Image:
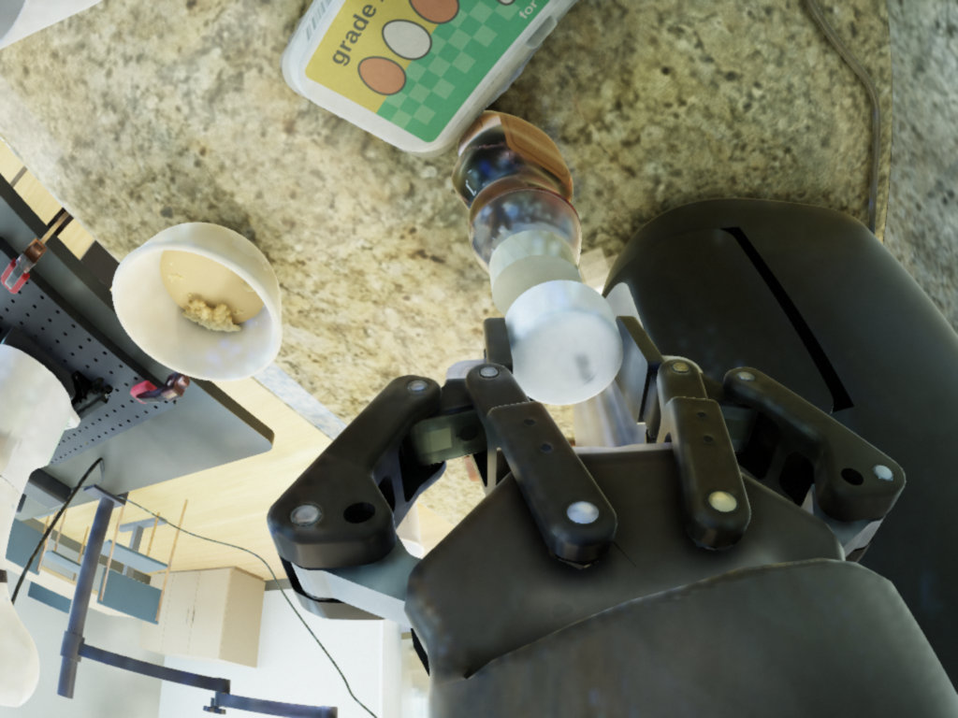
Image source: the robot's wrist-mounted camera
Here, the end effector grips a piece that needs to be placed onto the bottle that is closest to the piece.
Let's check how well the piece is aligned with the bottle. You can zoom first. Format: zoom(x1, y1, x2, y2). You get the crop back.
zoom(490, 180, 720, 410)
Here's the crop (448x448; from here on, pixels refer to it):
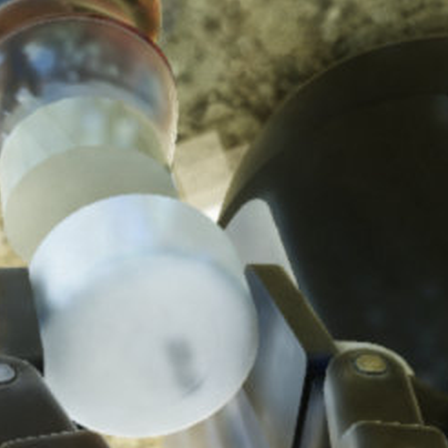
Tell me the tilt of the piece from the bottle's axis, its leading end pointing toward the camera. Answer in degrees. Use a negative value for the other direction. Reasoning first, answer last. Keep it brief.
Leading end at (133, 293)
10 mm back along its center line: (141, 322)
If it were straight, that would be at (142, 333)
The difference has a component of 9.7 px toward the camera
At about 3.72 px/mm, that's 9.7 / 3.72 = 2.6 mm
Its back end leans asin(2.6 / 10) = 15° that way, so its leading end points away from the camera
Answer: -15
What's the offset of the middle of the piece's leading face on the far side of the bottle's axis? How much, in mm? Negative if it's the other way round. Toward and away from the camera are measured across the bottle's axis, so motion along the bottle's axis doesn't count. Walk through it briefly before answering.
Leading end at (133, 293), bottle at (91, 216)
Gap along the axis ≈ 19.9 mm
Pushed straight on, it lands at (117, 223)
Its miss has a component of 12.3 px away from the camera
Scale that way ≈ 3.74 px/mm
Offset = 12.3 / 3.74 = 3.3 mm
Answer: 3.3
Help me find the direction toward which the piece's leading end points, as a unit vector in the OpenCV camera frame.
[0.01, -0.55, 0.83]
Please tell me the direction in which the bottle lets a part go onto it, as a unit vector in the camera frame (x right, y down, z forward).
[-0.05, -0.75, 0.66]
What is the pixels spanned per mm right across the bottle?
5.0
